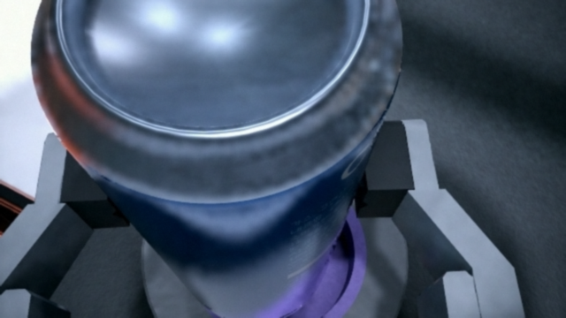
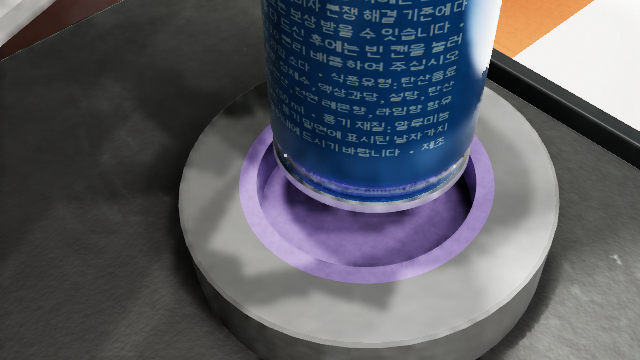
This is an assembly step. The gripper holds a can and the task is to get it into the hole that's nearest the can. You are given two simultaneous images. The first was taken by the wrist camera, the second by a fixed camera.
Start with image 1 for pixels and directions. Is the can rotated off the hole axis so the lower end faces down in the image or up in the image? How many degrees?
down, 1°

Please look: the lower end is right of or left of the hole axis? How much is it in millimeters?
left, 8.6 mm

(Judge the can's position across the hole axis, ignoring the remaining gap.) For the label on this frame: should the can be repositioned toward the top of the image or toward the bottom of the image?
Top

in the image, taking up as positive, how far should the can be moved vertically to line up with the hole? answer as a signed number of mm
+1.6 mm

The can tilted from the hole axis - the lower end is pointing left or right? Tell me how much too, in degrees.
right, 5°
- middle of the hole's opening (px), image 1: (277, 248)
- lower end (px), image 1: (254, 250)
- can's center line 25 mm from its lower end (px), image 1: (251, 230)
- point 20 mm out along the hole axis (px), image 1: (282, 234)
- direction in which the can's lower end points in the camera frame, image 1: [-0.01, 0.40, 0.92]
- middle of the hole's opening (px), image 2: (365, 175)
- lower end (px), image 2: (370, 141)
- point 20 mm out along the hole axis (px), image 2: (364, 120)
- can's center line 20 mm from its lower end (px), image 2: (374, 81)
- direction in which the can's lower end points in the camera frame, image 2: [0.01, 0.70, 0.71]
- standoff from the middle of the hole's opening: 3.6 mm
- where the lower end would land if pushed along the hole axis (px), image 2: (370, 151)
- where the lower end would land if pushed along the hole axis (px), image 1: (254, 252)

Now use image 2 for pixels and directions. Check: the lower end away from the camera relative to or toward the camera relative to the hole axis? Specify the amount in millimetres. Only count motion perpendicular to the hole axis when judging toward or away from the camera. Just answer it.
away, 8.6 mm

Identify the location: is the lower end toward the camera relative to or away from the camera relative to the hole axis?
away
